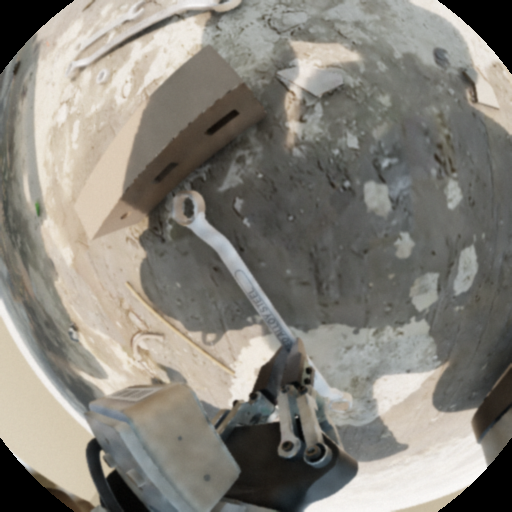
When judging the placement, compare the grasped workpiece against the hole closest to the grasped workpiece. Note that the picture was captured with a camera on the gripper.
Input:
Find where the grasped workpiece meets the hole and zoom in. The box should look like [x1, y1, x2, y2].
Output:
[120, 110, 280, 270]
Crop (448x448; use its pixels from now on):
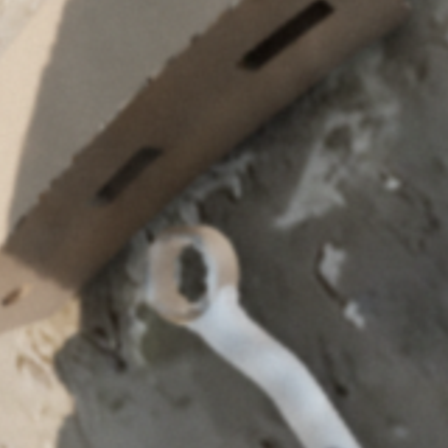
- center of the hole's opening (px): (123, 178)
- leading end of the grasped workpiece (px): (166, 236)
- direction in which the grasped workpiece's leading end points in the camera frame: [-0.55, -0.83, -0.04]
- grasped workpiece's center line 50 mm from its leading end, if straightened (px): (265, 389)
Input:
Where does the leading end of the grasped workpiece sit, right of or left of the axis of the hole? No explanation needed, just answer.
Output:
right
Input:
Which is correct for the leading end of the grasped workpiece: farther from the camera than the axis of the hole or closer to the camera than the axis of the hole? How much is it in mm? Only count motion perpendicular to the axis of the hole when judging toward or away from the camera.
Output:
farther, 1.9 mm
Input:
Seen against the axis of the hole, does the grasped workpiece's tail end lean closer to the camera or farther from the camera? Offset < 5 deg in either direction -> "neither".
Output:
closer
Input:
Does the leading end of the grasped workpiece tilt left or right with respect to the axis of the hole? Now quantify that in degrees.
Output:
0 deg
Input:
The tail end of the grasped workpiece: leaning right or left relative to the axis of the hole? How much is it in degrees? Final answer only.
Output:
0 deg
